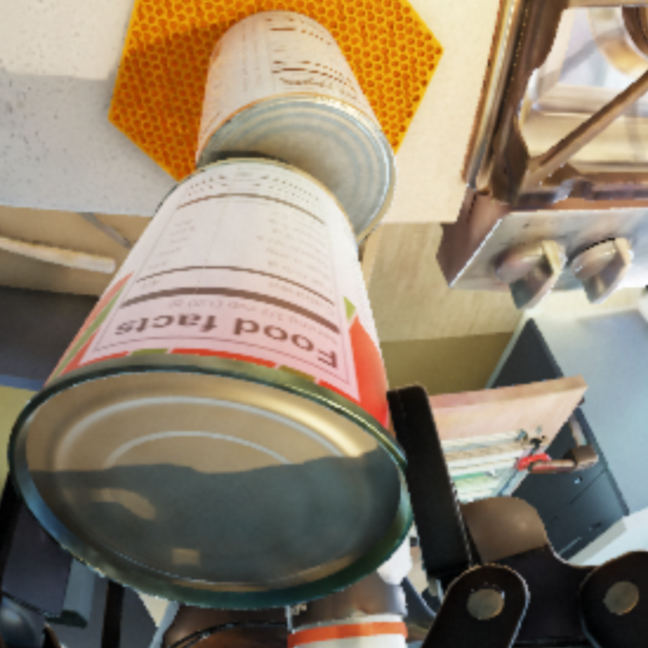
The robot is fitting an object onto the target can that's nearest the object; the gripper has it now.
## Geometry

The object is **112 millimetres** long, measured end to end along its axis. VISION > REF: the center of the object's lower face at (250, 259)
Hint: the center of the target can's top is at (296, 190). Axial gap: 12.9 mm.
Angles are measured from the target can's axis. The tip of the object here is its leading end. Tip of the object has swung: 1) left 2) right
2

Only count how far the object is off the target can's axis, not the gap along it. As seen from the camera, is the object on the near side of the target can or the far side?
far

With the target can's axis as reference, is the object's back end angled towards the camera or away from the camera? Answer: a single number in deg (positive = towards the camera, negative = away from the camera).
15.3

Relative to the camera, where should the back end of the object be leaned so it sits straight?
Away from the camera
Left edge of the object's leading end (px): (148, 263)
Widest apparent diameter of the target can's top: 206 px
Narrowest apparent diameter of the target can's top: 172 px
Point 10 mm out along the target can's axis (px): (299, 206)
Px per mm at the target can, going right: 2.8
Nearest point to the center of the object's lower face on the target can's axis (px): (300, 211)
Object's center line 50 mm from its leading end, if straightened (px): (254, 371)
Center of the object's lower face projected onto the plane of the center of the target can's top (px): (250, 237)
